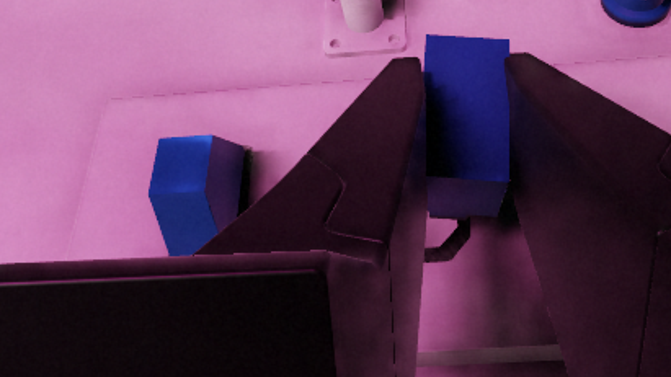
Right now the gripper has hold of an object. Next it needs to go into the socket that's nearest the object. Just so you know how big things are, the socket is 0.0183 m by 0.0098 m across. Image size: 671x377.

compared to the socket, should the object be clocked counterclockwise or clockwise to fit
counterclockwise

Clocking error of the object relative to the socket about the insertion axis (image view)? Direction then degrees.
CW 6 deg

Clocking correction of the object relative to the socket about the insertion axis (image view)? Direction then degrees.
CCW 6 deg

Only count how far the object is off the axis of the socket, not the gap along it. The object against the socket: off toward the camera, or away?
away

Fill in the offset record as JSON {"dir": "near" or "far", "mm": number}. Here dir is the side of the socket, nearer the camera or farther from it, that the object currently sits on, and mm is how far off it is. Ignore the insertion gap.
{"dir": "far", "mm": 2}

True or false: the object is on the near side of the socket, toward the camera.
False

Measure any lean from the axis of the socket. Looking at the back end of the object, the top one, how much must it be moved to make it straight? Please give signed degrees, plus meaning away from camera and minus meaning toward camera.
+7°

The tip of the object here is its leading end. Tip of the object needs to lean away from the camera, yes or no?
No

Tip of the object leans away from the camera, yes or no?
Yes

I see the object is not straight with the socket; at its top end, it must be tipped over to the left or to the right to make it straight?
It must be tipped to the left.

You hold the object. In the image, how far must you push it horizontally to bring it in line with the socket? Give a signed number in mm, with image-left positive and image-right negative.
+5 mm

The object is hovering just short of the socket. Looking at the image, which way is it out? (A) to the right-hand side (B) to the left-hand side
A

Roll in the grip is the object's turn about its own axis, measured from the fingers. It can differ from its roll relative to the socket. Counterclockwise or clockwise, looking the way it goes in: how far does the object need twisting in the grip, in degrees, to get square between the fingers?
counterclockwise, 7 degrees

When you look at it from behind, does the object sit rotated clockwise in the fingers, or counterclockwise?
clockwise
